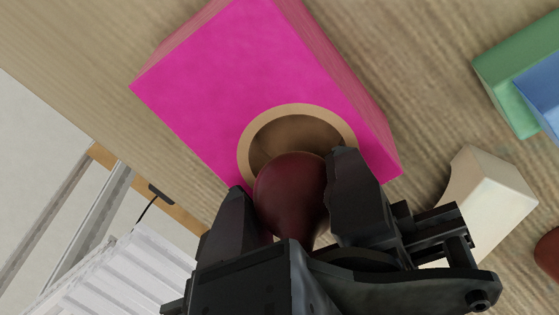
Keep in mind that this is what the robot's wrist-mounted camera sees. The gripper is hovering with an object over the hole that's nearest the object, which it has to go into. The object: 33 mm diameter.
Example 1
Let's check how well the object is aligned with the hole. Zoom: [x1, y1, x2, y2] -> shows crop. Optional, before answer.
[190, 95, 410, 315]
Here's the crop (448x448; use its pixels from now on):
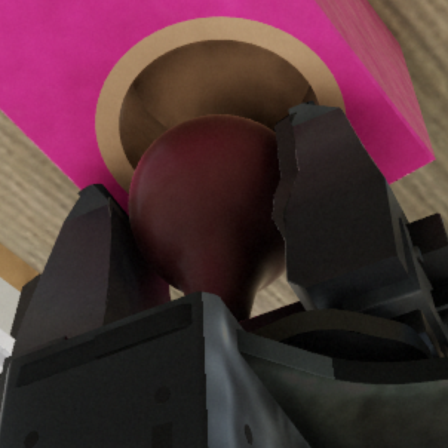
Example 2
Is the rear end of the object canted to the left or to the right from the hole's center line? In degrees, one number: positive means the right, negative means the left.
+1
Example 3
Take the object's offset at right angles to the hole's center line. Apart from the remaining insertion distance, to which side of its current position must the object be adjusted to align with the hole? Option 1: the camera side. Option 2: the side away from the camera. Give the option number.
1
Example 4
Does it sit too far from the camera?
Yes.
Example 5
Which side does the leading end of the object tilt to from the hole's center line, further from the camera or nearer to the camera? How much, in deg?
1° further
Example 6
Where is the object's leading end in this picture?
(219,177)
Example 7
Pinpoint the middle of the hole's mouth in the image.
(220,129)
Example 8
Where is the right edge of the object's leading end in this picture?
(298,178)
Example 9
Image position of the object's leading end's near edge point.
(220,110)
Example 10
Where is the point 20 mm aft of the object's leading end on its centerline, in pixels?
(219,243)
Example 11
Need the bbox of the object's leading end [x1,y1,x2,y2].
[141, 110, 297, 238]
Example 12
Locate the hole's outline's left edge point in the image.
(118,128)
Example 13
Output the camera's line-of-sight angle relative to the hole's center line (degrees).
33
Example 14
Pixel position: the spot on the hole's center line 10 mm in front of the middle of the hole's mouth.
(219,160)
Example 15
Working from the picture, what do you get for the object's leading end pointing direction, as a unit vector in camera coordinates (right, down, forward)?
[0.03, -0.53, 0.85]
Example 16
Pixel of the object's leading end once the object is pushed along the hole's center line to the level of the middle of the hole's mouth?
(219,168)
